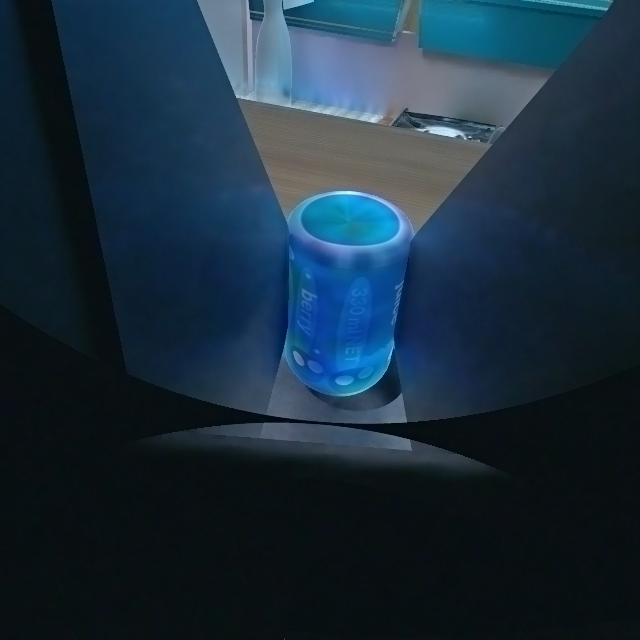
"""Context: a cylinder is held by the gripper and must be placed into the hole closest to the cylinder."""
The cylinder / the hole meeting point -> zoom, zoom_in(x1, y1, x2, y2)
zoom_in(160, 140, 500, 480)
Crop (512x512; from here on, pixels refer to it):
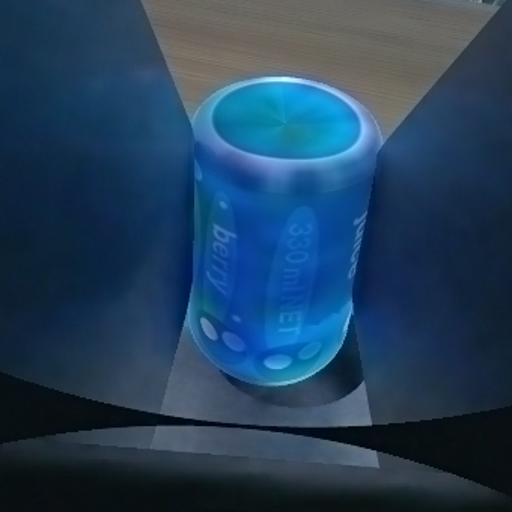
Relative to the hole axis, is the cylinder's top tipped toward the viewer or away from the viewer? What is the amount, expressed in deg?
Toward, 5°
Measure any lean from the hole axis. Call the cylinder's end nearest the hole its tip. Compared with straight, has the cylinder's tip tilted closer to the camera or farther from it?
Farther from the camera.
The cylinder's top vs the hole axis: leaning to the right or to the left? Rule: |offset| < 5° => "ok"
ok
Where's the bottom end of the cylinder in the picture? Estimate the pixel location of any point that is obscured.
(267,331)
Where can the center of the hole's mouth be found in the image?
(291,344)
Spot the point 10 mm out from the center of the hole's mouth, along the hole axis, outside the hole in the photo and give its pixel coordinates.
(298,289)
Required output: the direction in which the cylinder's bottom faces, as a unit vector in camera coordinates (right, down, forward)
[-0.05, 0.72, 0.69]
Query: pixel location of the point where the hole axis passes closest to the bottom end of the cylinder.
(292,335)
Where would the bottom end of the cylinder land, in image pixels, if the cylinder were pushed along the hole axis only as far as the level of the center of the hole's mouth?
(266,341)
